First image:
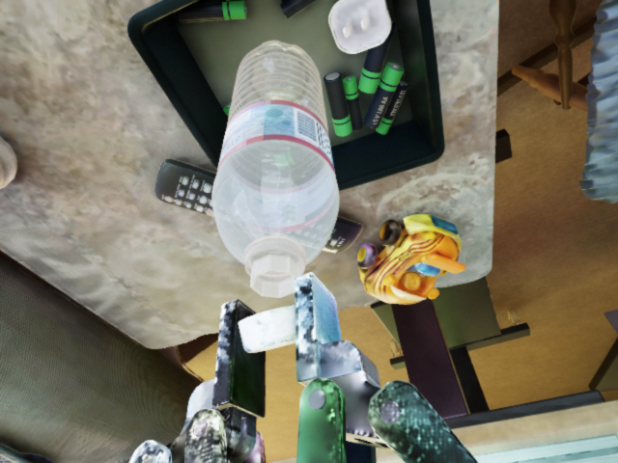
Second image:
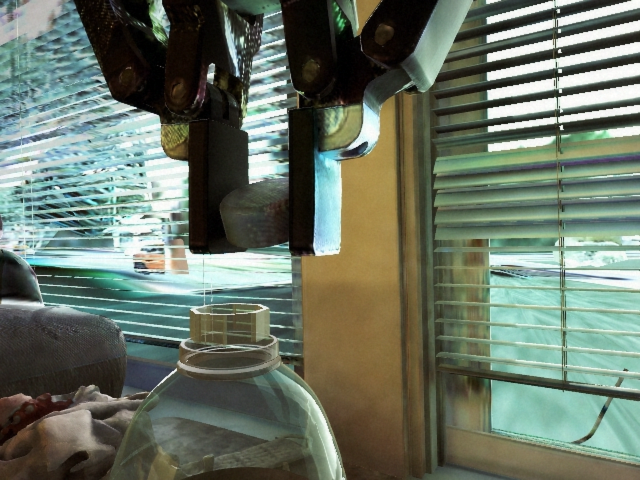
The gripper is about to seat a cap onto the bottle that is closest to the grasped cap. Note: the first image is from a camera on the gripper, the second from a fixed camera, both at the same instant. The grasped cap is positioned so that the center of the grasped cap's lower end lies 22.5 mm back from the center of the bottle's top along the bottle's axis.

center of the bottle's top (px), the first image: (275, 284)
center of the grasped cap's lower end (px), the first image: (275, 313)
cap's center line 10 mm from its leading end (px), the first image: (281, 341)
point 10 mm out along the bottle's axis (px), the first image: (274, 304)
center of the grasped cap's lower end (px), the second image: (272, 226)
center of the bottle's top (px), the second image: (229, 308)
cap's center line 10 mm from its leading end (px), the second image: (264, 195)
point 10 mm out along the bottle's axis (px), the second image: (229, 272)
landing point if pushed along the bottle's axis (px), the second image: (272, 304)
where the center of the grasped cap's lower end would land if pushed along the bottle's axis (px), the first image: (276, 264)
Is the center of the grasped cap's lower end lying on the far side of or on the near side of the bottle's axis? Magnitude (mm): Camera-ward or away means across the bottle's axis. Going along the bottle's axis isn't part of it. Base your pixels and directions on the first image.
13.4 mm to the near side
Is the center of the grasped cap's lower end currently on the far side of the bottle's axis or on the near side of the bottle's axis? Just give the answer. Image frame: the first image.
near side
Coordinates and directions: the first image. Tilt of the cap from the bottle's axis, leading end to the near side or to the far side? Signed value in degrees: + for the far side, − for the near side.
-24
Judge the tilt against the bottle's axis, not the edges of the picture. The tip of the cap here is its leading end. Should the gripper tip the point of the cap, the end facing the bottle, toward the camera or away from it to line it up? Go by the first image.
Away from it
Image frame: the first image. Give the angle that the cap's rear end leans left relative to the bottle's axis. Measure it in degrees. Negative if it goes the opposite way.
-14
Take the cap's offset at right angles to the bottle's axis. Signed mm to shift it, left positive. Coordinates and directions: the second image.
12.0 mm
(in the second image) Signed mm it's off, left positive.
-12.0 mm
